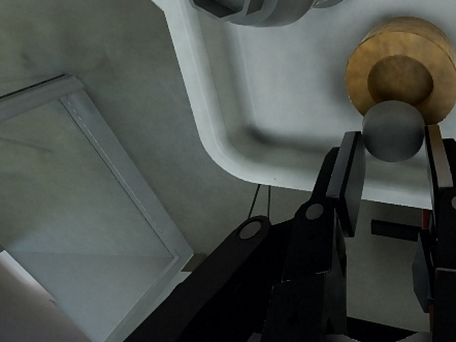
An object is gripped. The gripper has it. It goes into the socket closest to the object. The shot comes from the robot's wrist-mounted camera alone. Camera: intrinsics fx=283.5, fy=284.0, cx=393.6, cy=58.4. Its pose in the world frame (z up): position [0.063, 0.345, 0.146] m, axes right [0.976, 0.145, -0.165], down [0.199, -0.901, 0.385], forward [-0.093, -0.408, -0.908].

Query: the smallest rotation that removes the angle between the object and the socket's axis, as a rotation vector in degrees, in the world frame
[1, -8, 0]
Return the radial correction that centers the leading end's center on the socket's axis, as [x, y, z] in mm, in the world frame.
[-0.6, 20.1, 0.0]
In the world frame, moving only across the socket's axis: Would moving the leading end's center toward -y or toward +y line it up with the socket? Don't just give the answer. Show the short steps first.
Move to the right ≈ -2.4 mm, along [1.00, -0.09, 0.00]
Move further from the camera ≈ -20.0 mm, along [-0.09, -1.00, 0.00]
y: -2.4 × -0.09 + -20.0 × -1.0 = 20.2 mm
Answer: +y
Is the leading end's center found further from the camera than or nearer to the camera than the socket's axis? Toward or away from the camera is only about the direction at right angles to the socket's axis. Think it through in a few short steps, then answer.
Leading end at (393, 127), socket at (400, 86)
Gap along the axis ≈ 4.5 mm
Pushed straight in, it lands at (395, 121)
Its miss has a component of 35.6 px further from the camera
Scale that way ≈ 1.78 px/mm
Offset = 35.6 / 1.78 = 20.0 mm
Answer: Further
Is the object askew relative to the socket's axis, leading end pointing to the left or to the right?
Left
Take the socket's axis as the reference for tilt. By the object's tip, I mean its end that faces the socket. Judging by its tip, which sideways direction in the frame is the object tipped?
Left
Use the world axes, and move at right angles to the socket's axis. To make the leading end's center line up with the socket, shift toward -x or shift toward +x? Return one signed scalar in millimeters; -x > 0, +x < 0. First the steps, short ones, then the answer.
Move to the right ≈ -2.4 mm, along [1.00, -0.09, 0.00]
Move further from the camera ≈ -20.0 mm, along [-0.09, -1.00, 0.00]
x: -2.4 × 1.0 + -20.0 × -0.09 = -0.6 mm
Answer: +0.6
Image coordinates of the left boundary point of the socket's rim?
(368, 76)
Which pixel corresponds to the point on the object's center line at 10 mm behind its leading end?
(392, 141)
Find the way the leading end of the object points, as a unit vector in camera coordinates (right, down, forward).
[0.03, -0.39, 0.92]
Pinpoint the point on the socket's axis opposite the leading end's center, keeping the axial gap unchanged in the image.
(398, 90)
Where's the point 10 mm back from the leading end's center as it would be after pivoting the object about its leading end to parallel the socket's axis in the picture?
(389, 141)
